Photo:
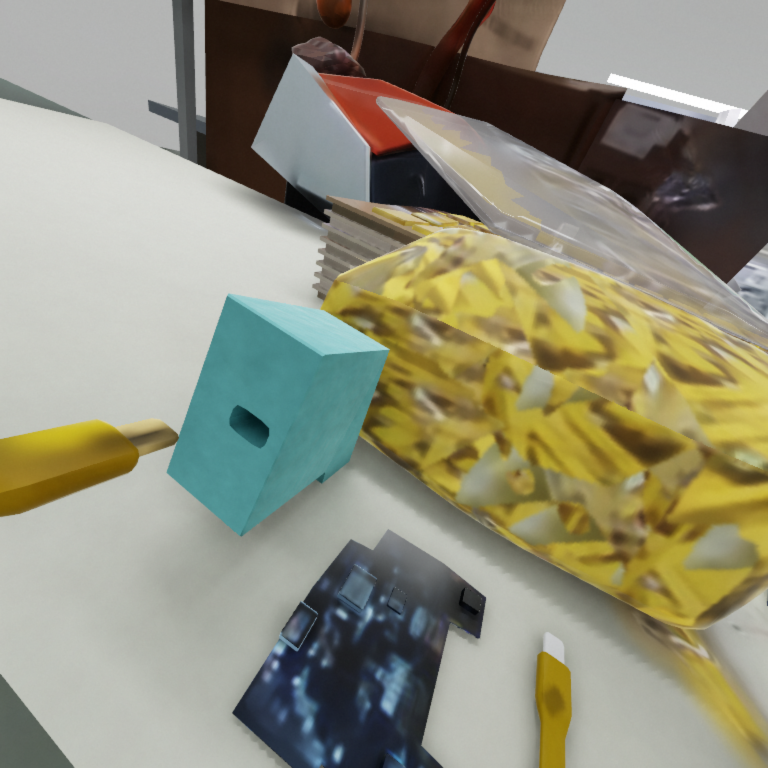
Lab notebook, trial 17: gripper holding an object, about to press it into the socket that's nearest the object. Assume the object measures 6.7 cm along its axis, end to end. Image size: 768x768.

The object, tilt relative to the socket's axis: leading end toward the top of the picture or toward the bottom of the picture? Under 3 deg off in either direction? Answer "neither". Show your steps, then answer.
Leading end at (167, 430)
10 mm back along its center line: (94, 451)
If it were straight, that would be at (95, 449)
The difference has a component of 1.0 px toward the bottom of the picture
At about 7.42 px/mm, that's 1.0 / 7.42 = 0.1 mm
Its back end leans asin(0.1 / 10) = 1° that way, so its leading end points toward the top of the picture
Answer: neither
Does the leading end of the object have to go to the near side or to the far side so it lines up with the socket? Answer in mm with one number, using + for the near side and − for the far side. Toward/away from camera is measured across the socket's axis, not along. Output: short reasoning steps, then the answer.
Leading end at (167, 430), socket at (248, 426)
Gap along the axis ≈ 22.6 mm
Pushed straight in, it lands at (262, 404)
Its miss has a component of 20.1 px to the near side
Scale that way ≈ 3.34 px/mm
Offset = 20.1 / 3.34 = 6.0 mm
Answer: -6.0
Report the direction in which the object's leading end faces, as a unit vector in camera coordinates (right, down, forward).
[0.35, -0.15, 0.93]
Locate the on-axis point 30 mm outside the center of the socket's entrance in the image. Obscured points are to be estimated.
(101, 477)
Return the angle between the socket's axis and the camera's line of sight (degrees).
45 deg
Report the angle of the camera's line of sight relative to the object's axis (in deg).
57 deg
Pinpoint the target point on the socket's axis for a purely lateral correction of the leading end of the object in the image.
(152, 460)
